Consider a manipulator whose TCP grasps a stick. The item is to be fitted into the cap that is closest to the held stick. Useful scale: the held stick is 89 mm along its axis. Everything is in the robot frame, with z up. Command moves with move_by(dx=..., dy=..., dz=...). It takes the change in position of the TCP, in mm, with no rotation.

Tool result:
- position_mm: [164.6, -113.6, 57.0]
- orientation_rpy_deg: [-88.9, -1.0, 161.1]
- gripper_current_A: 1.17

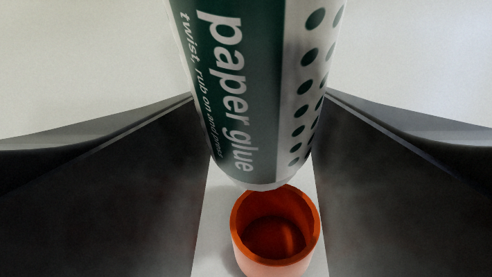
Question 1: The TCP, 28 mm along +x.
move_by(dx=28.0, dy=0.0, dz=0.0)
